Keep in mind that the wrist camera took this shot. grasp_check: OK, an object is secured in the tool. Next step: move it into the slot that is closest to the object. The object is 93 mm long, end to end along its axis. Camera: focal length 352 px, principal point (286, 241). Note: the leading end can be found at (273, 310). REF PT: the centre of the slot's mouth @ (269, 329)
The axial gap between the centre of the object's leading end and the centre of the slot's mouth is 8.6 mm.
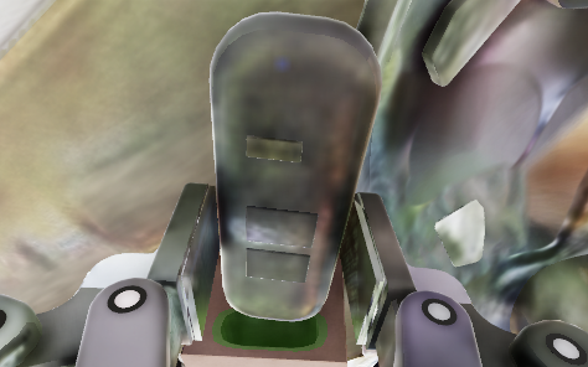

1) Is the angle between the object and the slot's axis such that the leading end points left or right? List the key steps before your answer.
Leading end at (273, 310)
50 mm back along its center line: (283, 202)
If it were straight, that would be at (261, 199)
The difference has a component of 21.4 px right
At about 3.69 px/mm, that's 21.4 / 3.69 = 5.8 mm
Its tail end leans asin(5.8 / 50) = 7° that way, so its leading end points left
So: Left
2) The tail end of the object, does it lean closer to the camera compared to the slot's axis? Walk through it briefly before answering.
If it were straight, the object would be seen about 37° from end-on
It's seen about 35° from end-on
Its tail end leans 37 - 35 = 2° closer to the camera, so its leading end points farther from the camera
So: Yes
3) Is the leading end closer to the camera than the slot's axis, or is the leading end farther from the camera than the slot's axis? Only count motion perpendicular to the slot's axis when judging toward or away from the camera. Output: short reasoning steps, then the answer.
Leading end at (273, 310), slot at (269, 329)
Gap along the axis ≈ 8.6 mm
Pushed straight in, it lands at (274, 324)
Its miss has a component of 4.1 px farther from the camera
Scale that way ≈ 2.22 px/mm
Offset = 4.1 / 2.22 = 1.8 mm
So: Farther
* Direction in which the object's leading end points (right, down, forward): [-0.08, 0.72, 0.69]
